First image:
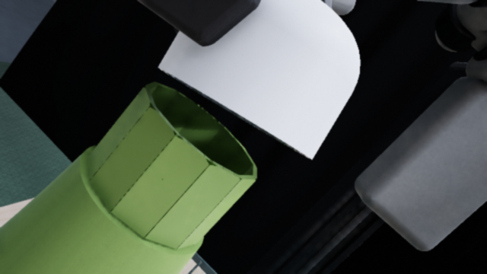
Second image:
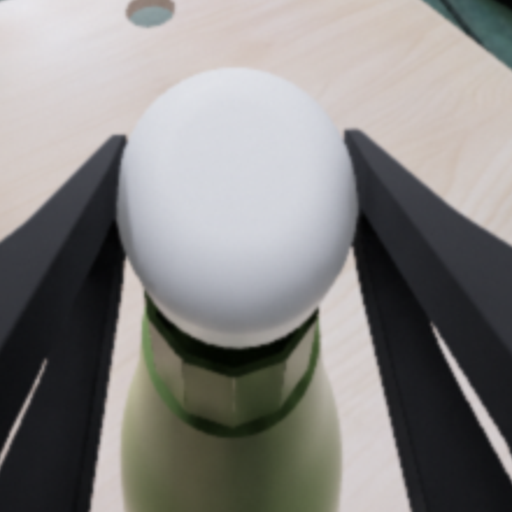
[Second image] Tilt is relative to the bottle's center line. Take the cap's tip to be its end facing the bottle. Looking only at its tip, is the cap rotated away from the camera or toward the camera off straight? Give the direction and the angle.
Away from the camera, 15°
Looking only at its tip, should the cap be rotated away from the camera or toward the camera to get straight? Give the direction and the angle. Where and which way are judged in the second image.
Toward the camera, 15°
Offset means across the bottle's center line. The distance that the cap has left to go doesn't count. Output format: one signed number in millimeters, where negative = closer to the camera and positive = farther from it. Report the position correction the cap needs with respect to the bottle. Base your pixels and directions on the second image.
-5.4
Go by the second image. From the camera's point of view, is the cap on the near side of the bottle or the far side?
The far side.
